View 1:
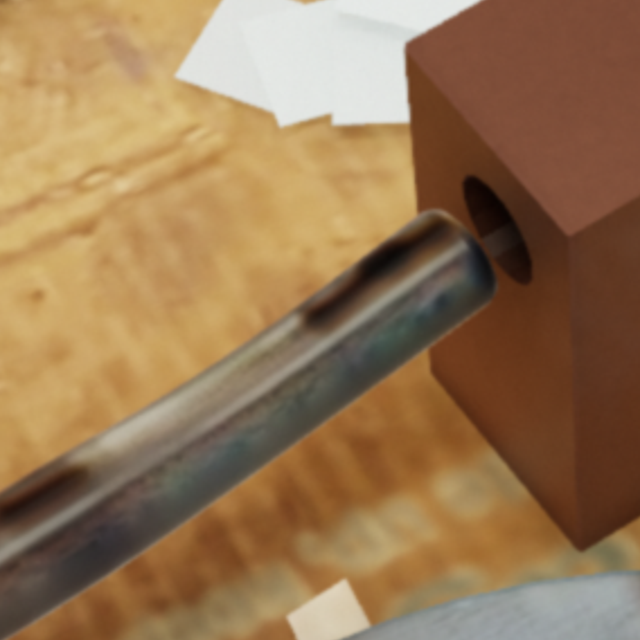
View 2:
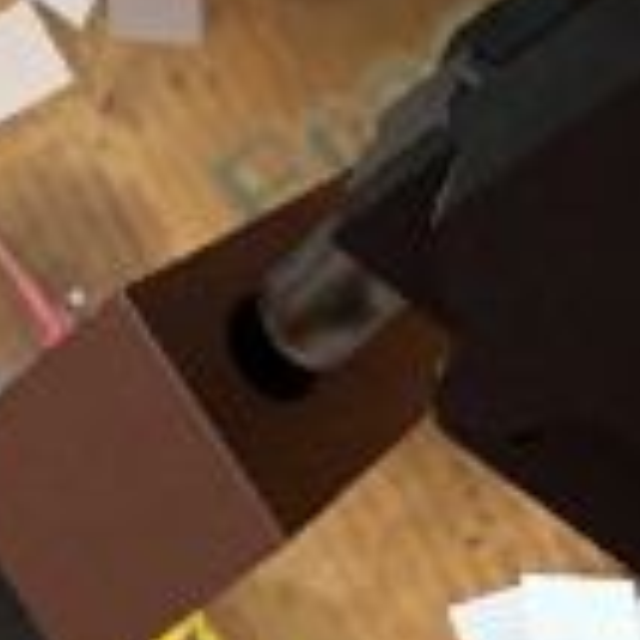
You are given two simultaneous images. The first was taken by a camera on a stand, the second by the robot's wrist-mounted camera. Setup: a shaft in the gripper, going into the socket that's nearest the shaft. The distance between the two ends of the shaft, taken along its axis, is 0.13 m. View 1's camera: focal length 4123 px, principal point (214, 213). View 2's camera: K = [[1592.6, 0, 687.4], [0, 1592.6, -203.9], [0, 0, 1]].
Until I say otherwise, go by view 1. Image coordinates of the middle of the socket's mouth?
(497, 230)
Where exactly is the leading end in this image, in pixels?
(473, 247)
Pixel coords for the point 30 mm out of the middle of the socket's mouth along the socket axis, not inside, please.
(293, 349)
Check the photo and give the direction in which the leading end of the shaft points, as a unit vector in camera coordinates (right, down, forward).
[0.80, -0.52, 0.29]
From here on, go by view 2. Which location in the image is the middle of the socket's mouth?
(274, 346)
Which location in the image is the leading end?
(295, 329)
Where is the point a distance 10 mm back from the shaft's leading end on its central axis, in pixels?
(345, 282)
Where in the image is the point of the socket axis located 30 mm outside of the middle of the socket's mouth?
(437, 216)
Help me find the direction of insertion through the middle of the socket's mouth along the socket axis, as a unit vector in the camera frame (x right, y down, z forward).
[-0.73, 0.62, 0.27]
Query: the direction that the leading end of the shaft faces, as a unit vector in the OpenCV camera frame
[-0.69, 0.67, 0.26]
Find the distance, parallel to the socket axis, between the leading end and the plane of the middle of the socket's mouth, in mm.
3.7 mm
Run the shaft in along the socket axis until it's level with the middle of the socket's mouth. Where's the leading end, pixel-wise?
(275, 344)
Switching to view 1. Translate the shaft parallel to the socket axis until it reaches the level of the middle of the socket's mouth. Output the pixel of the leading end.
(498, 232)
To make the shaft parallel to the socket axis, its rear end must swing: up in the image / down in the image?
Up
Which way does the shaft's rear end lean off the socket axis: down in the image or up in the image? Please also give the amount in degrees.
3.4° down
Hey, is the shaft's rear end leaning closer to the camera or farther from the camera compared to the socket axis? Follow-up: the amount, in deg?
2.0° closer
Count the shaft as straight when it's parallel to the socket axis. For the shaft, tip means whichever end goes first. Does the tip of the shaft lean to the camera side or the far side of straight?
It leans to the far side, by 2.0°.
